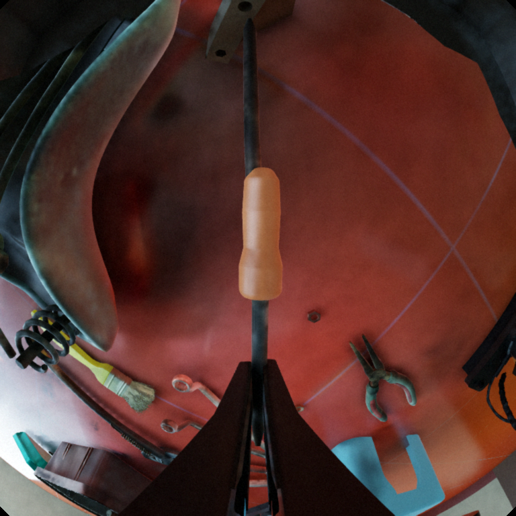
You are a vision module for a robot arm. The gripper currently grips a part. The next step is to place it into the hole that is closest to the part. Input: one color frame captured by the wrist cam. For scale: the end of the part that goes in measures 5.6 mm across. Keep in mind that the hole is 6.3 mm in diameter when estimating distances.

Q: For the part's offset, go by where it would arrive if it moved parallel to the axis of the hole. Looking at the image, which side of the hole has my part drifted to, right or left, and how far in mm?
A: Right, 2 mm
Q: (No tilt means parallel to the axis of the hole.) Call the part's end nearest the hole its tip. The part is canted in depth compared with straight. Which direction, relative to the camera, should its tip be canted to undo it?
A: Away from the camera
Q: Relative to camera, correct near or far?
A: Near
